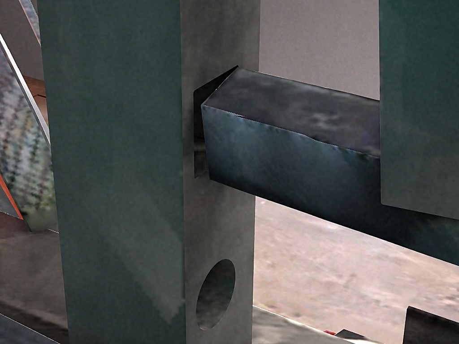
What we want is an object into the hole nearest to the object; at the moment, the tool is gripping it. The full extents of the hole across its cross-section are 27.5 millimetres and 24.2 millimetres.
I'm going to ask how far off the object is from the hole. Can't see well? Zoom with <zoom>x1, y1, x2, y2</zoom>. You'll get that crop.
<zoom>100, 0, 370, 270</zoom>
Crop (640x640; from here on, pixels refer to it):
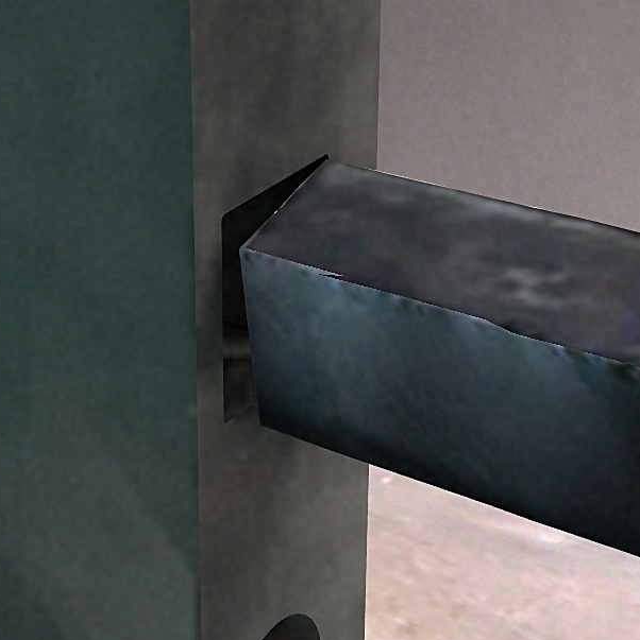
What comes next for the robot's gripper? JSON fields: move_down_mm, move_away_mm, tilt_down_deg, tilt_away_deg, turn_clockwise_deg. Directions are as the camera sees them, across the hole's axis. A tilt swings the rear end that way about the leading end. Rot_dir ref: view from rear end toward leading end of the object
{"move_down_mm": -0.1, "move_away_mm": 0.1, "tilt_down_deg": -1, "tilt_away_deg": -1, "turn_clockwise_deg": 12}
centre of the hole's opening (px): [276, 287]
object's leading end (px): [289, 292]
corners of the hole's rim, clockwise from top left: [221, 216], [328, 152], [325, 350], [223, 425]
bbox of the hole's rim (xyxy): [221, 152, 328, 425]
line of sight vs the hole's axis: 61°
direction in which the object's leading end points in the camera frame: [-0.85, -0.27, 0.44]
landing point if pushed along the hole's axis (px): [276, 288]
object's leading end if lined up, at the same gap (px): [289, 290]
